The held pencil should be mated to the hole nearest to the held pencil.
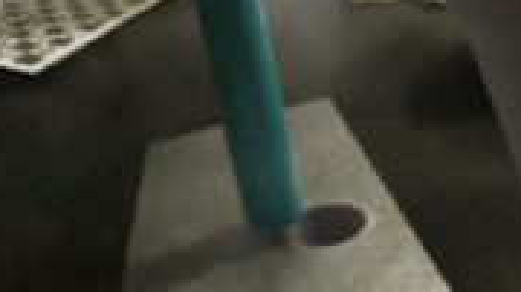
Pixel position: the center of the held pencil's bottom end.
(274, 217)
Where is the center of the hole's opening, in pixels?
(327, 224)
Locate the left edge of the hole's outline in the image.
(288, 233)
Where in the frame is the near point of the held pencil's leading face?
(278, 235)
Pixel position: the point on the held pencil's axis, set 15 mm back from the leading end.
(247, 94)
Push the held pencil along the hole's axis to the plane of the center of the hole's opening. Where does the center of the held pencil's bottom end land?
(277, 228)
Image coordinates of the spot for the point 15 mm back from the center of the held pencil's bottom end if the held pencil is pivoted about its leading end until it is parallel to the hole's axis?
(236, 93)
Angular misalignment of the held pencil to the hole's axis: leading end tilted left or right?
left
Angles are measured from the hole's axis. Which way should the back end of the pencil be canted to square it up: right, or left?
It should be canted left.
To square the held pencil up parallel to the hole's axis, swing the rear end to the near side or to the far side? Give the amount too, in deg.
far side, 4 deg
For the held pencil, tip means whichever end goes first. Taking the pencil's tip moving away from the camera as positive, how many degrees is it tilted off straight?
4°
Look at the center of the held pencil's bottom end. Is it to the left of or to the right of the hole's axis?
left
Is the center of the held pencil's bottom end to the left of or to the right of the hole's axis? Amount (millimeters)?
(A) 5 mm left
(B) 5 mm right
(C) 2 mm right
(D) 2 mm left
A
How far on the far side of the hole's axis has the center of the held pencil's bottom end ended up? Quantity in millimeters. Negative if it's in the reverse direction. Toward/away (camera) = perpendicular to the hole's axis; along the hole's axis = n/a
2
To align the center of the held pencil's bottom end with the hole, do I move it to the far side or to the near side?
near side
